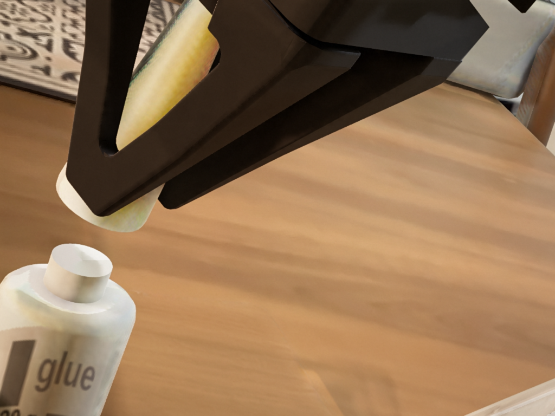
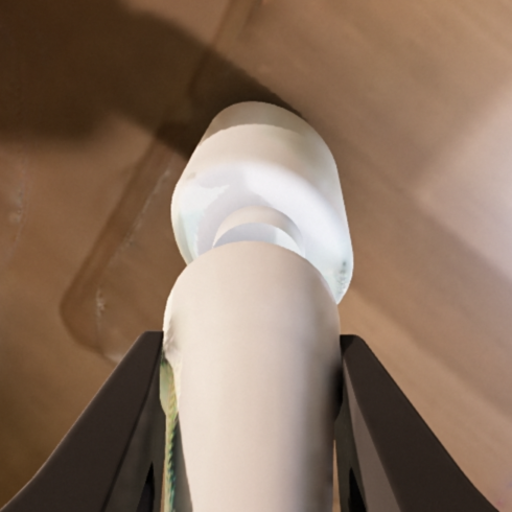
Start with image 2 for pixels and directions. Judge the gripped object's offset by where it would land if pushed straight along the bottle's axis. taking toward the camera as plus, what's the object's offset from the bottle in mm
+0.7 mm
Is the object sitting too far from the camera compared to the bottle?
No
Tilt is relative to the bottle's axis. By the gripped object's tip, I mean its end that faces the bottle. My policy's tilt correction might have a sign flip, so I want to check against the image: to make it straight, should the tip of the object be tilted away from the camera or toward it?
The tip should be tilted away from the camera.
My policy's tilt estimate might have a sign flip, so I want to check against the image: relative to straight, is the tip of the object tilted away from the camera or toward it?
The tip is tilted toward the camera.
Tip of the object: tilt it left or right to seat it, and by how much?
Right by 4.1°
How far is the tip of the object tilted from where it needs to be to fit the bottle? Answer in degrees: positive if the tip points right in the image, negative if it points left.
-4.1°
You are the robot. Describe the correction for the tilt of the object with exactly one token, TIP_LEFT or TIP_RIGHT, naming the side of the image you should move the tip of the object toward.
TIP_RIGHT
